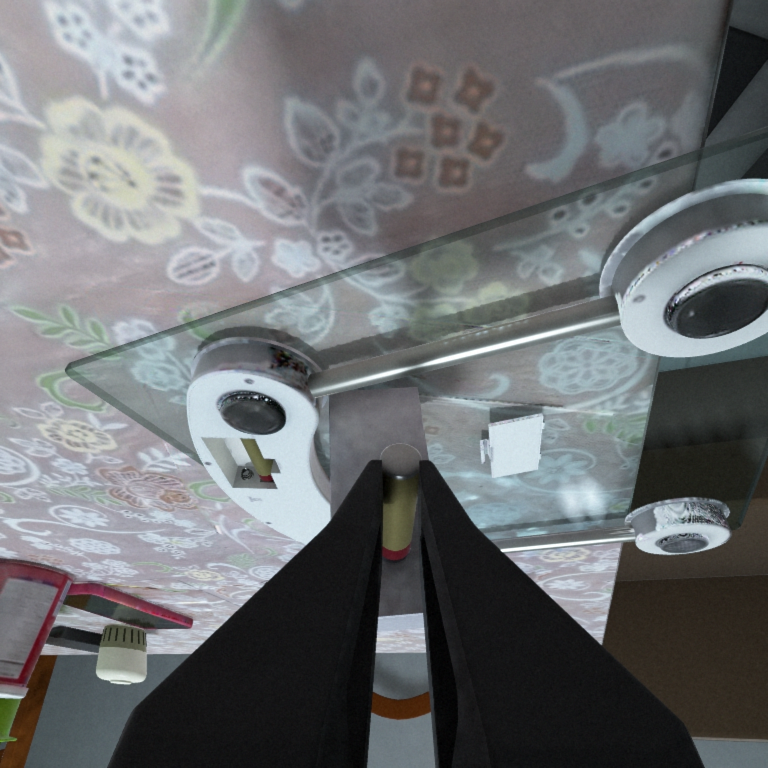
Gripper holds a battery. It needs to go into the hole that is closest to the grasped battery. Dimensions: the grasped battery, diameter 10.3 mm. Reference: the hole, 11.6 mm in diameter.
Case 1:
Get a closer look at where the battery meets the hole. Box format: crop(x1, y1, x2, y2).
crop(290, 460, 430, 600)
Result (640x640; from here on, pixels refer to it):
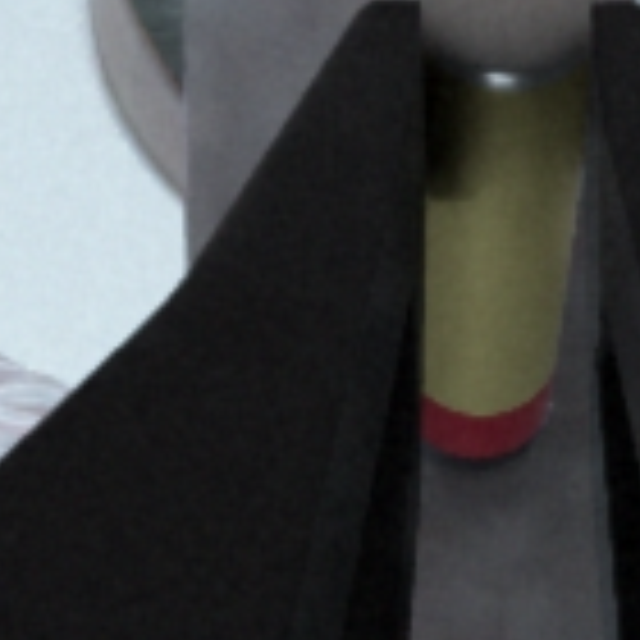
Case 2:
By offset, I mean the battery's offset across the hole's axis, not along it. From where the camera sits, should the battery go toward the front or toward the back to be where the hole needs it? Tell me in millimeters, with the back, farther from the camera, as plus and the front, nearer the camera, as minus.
+2.3 mm
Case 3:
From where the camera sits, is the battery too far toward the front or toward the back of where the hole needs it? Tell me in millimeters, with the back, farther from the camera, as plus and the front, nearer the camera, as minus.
-2.3 mm
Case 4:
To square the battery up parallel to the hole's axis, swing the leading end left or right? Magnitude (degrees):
0.0°
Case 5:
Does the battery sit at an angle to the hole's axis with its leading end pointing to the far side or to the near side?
Near side
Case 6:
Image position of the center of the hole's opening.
[469, 387]
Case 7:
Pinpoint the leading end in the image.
[474, 398]
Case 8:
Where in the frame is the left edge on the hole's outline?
[386, 378]
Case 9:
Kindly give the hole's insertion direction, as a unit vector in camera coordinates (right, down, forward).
[-0.01, 0.61, 0.79]
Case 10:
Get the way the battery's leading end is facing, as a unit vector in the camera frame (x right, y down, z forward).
[-0.03, 0.72, 0.69]
